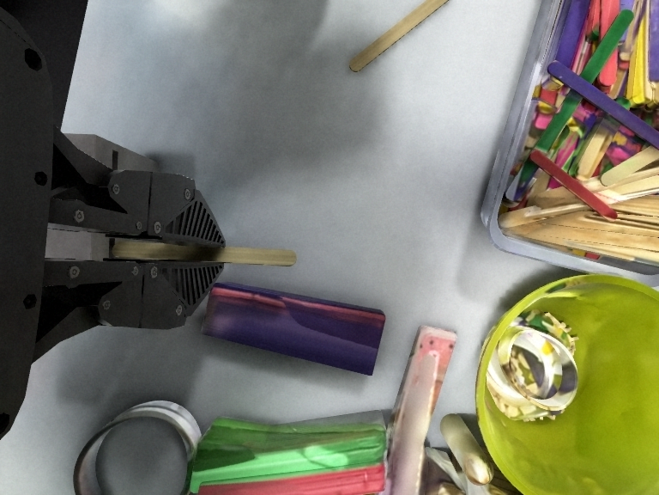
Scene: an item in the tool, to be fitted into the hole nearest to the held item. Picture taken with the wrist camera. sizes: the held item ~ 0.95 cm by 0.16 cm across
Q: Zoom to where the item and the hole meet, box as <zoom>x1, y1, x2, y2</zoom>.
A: <zoom>90, 190, 190, 290</zoom>
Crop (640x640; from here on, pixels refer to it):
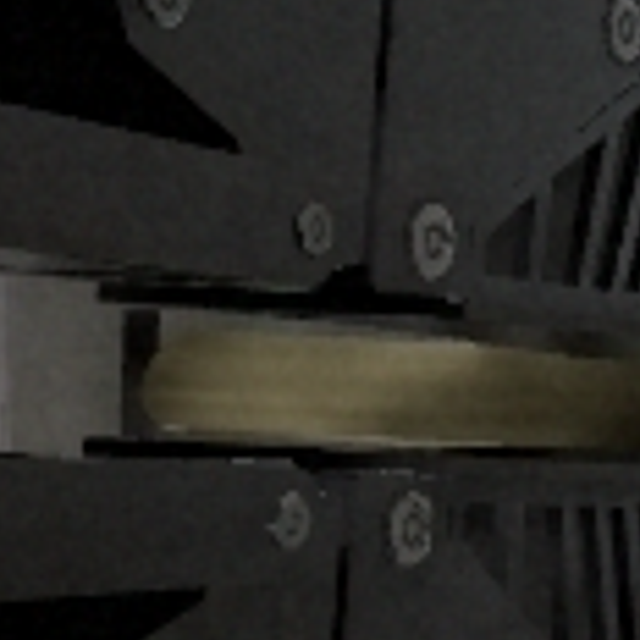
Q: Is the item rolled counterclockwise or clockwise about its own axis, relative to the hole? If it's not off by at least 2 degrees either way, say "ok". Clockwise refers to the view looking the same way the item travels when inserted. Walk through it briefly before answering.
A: Across its leading end, its midline runs from (137, 416) to (160, 342)
Matched to the hole, that would run from (147, 418) to (150, 339)
So it's rolled about 22° clockwise
Answer: Clockwise
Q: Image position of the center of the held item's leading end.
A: (148, 379)
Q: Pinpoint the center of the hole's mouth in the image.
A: (139, 380)
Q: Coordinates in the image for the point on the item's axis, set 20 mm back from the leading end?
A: (356, 390)
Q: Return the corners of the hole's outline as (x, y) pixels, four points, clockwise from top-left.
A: (124, 309), (159, 310), (154, 449), (118, 451)
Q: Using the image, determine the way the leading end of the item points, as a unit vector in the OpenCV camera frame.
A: [-1.00, -0.05, 0.07]
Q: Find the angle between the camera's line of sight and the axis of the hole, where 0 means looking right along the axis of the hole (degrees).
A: 57
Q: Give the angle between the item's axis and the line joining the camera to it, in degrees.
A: 54
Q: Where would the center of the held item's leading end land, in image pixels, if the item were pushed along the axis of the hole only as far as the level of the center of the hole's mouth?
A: (138, 378)
